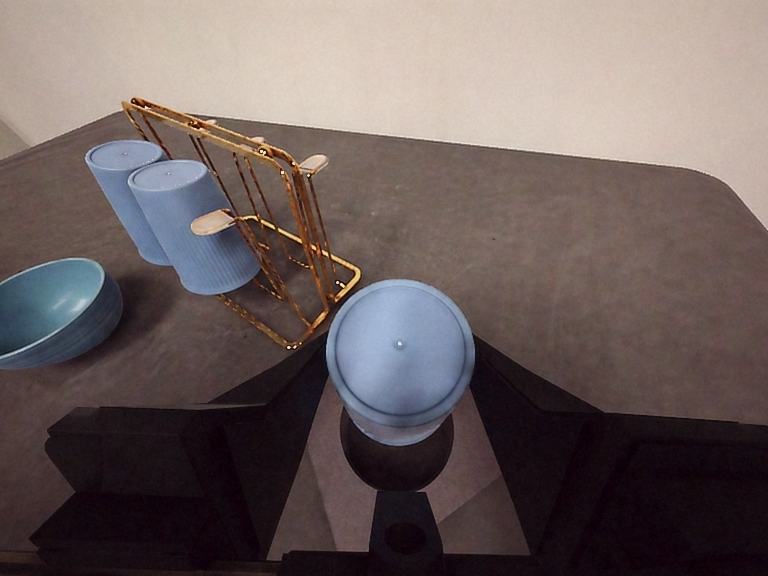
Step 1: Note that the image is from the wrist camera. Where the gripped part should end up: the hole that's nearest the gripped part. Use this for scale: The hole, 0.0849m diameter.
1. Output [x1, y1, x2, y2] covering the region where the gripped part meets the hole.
[220, 196, 600, 576]
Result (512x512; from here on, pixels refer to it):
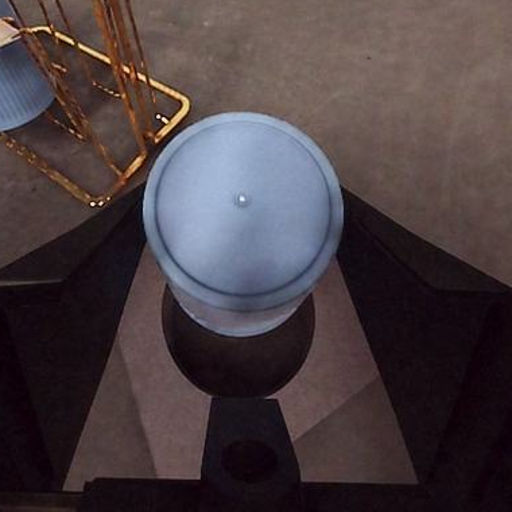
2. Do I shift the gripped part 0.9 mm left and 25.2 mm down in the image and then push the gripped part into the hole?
Not yet. Tilt the gripped part's back end 10° up in the image, pivoting on its bottom. Then make that move, and slide it straight in.
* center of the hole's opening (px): (237, 304)
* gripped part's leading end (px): (238, 248)
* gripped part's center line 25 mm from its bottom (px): (238, 242)
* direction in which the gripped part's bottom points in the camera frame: [0.04, 0.45, 0.89]
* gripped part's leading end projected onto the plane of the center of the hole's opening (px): (237, 257)
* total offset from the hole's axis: 25.2 mm
